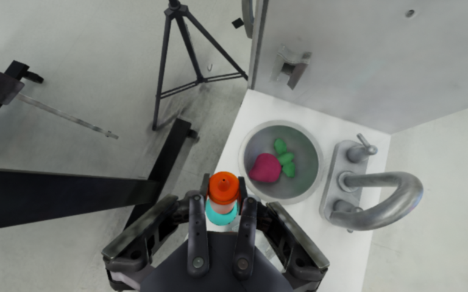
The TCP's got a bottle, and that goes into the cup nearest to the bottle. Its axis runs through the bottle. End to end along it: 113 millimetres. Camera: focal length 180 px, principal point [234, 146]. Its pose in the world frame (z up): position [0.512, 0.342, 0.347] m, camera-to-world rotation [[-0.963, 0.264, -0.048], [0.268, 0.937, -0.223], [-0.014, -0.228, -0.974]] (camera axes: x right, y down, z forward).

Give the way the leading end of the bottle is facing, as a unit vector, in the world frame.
[0.15, 0.20, -0.97]
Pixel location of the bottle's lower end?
[222, 201]
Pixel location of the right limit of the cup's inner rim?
[237, 208]
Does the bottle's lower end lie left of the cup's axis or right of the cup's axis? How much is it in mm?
Right, 1.7 mm
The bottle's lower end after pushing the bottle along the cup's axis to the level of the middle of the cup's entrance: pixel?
[222, 201]
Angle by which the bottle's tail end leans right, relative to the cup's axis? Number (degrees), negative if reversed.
5
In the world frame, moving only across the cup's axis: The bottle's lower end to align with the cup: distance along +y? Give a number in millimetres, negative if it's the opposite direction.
9.6
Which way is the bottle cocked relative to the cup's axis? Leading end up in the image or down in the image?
Down
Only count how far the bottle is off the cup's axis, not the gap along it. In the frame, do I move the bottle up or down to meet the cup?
down
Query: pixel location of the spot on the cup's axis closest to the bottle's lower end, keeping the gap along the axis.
[221, 208]
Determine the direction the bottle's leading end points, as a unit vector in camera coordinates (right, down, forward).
[-0.07, 0.45, 0.89]
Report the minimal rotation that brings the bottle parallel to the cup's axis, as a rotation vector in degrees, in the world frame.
[-12, 9, 0]
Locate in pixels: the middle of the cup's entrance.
[221, 208]
